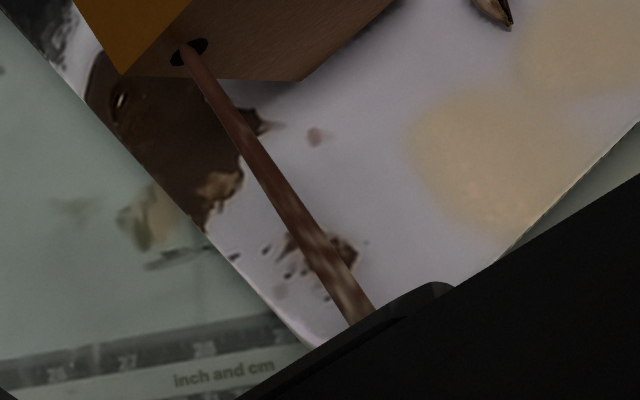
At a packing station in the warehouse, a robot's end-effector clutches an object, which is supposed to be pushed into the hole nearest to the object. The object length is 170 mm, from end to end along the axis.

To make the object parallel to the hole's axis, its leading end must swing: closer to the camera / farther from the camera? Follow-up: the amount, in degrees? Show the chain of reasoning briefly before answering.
If it were straight, the object would be seen about 65° from end-on
It's seen about 70° from end-on
Its back end leans 70 - 65 = 5° farther from the camera, so its leading end points closer to the camera
Final answer: farther, 5°
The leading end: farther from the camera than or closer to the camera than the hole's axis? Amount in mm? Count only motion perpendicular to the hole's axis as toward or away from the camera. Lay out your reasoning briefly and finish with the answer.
Leading end at [182, 45], hole at [189, 52]
Gap along the axis ≈ 0.8 mm
Pushed straight in, it lands at [180, 42]
Its miss has a component of 13.5 px closer to the camera
Scale that way ≈ 2.27 px/mm
Offset = 13.5 / 2.27 = 5.9 mm
Final answer: closer, 5.9 mm
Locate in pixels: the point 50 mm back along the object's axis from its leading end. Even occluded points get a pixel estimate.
[331, 271]
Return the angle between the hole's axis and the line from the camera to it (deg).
66°
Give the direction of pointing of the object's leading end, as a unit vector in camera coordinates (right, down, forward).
[-0.55, -0.83, 0.07]
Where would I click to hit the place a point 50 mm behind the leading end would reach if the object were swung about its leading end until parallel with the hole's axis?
[331, 270]
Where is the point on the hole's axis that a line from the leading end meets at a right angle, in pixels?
[191, 55]
